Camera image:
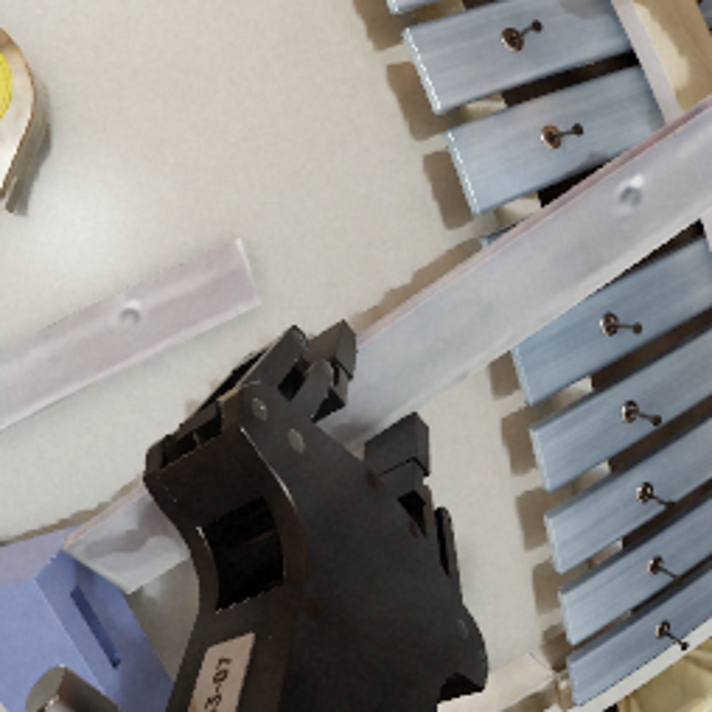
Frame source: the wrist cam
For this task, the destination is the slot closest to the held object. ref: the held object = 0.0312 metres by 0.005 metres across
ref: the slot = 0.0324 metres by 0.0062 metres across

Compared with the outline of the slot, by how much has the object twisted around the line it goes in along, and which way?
Anticlockwise, 25°.

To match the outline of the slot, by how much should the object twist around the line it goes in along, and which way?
Clockwise, 25°.

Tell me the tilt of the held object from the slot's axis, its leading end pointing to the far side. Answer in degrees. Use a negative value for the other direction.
3

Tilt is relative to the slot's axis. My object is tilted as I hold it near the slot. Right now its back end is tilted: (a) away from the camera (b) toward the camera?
b

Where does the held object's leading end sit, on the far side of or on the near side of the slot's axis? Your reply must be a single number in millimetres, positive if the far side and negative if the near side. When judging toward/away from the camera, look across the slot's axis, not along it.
2.0

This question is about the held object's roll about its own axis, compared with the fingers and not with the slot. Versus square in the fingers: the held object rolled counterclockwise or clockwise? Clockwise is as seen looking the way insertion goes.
counterclockwise

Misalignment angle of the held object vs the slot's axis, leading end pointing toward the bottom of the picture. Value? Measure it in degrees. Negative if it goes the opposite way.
15

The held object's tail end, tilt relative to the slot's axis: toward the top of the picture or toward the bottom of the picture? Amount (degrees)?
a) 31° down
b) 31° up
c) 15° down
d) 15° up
d

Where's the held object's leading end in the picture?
(95, 568)

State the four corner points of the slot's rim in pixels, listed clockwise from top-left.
(77, 584), (122, 659), (115, 670), (69, 594)

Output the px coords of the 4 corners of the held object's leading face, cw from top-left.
(61, 541), (129, 582), (128, 594), (60, 552)

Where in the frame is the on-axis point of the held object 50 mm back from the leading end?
(207, 496)

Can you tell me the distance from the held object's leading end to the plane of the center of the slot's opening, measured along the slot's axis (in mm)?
3.8 mm

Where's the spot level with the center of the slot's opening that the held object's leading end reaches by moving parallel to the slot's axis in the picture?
(87, 570)
